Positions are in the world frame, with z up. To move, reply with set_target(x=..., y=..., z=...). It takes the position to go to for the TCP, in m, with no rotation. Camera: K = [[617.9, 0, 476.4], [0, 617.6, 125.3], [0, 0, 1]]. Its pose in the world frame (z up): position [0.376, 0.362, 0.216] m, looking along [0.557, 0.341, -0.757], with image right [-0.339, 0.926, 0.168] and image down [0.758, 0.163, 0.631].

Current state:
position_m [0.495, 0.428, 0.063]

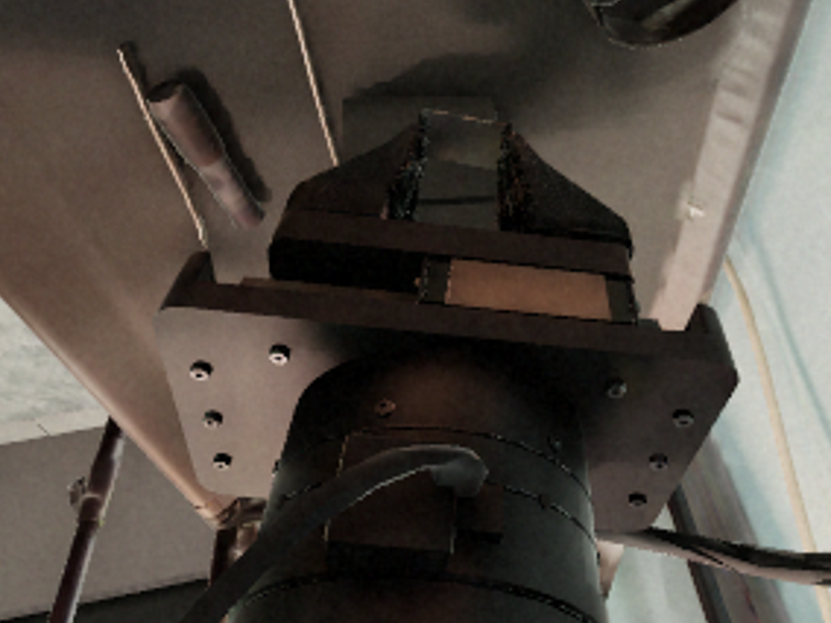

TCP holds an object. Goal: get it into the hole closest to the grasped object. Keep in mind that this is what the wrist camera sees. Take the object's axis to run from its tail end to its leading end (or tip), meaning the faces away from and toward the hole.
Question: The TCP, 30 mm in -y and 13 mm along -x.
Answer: set_target(x=0.482, y=0.398, z=0.063)
